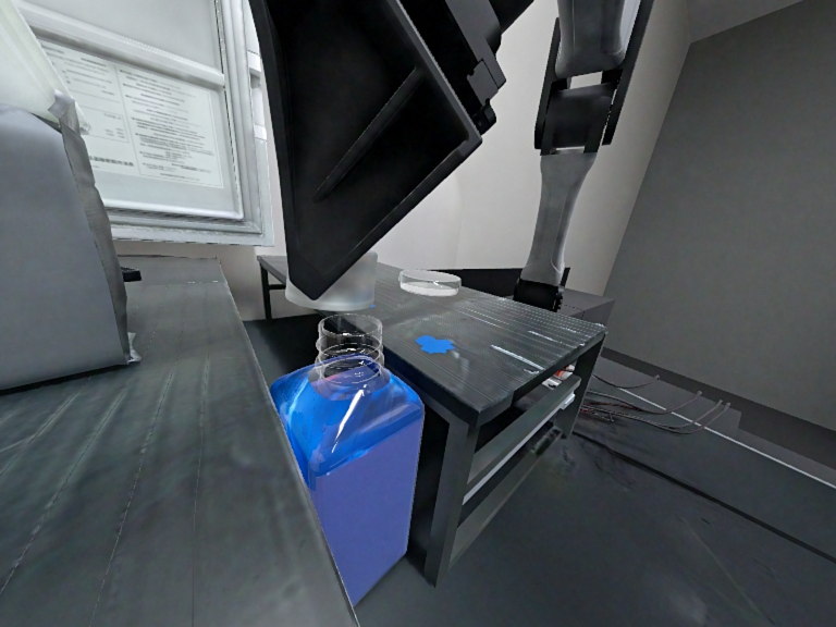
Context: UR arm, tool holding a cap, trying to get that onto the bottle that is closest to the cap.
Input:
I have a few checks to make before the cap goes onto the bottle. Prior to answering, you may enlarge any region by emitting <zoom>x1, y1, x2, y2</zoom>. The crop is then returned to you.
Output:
<zoom>230, 220, 440, 430</zoom>
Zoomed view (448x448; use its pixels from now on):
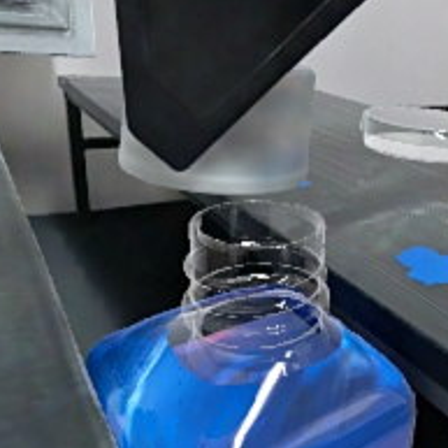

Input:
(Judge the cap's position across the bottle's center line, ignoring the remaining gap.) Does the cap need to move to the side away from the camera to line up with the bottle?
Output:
Yes

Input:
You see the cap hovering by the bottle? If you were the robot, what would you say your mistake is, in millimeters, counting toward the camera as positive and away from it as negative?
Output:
+5.2 mm

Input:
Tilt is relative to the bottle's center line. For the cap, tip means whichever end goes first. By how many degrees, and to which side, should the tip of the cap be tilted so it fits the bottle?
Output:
4.6° to the right

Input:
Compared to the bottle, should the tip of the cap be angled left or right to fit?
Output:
Right.

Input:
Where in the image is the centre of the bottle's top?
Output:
(259, 220)

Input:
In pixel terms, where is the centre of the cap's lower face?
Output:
(218, 167)

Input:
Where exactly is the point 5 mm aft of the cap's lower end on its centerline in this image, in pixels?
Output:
(220, 146)

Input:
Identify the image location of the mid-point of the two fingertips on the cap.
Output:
(173, 130)

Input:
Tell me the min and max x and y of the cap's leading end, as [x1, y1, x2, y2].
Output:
[118, 145, 306, 196]

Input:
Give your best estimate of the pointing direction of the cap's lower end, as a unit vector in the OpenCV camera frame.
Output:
[-0.18, 0.94, 0.28]

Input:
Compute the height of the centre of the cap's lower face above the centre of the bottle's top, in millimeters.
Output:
15.2

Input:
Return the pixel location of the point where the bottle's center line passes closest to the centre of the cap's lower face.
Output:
(260, 162)

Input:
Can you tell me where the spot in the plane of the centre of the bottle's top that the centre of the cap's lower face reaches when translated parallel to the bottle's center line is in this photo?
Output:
(218, 228)
